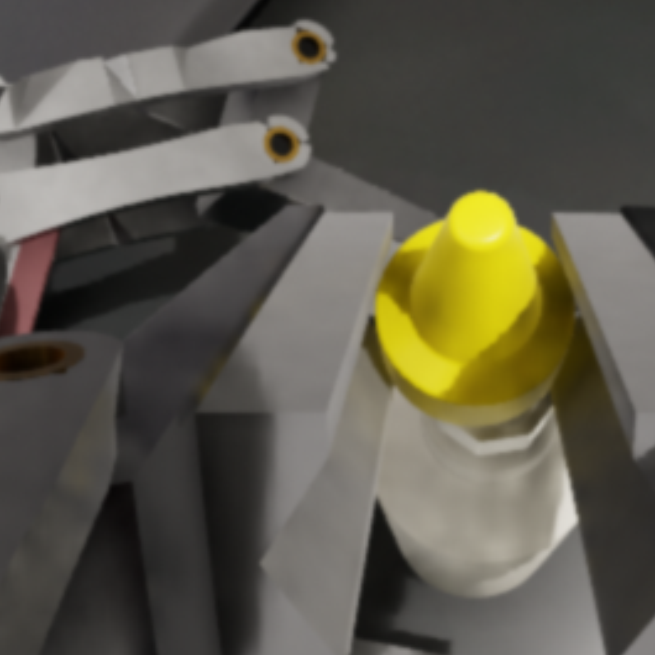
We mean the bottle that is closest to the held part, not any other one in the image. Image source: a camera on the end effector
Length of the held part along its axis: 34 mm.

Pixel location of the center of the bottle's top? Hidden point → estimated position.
(495, 377)

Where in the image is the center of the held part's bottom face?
(473, 338)

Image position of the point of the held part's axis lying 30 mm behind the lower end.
(480, 236)

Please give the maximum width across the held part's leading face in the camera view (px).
184 px

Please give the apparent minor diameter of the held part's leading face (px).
175 px

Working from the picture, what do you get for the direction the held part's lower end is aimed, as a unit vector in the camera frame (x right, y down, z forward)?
[-0.01, 0.17, 0.99]

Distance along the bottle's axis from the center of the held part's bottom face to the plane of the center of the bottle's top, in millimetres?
Unclear when looking along the axis: about 3 to 16 mm. A look from the side would help.

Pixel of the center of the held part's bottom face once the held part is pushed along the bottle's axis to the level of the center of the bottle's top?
(471, 359)

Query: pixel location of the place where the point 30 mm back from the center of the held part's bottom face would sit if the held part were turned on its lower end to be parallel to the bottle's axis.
(480, 234)

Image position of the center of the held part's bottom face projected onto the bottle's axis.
(498, 357)

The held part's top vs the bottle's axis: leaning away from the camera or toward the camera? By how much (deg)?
0°

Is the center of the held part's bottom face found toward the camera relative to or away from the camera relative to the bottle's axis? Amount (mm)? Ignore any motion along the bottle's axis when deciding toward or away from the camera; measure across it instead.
away, 1.9 mm

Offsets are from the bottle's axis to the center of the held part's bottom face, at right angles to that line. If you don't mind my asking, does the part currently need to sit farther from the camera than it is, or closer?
closer

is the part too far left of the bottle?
yes

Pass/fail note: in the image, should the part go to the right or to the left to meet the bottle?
To the right
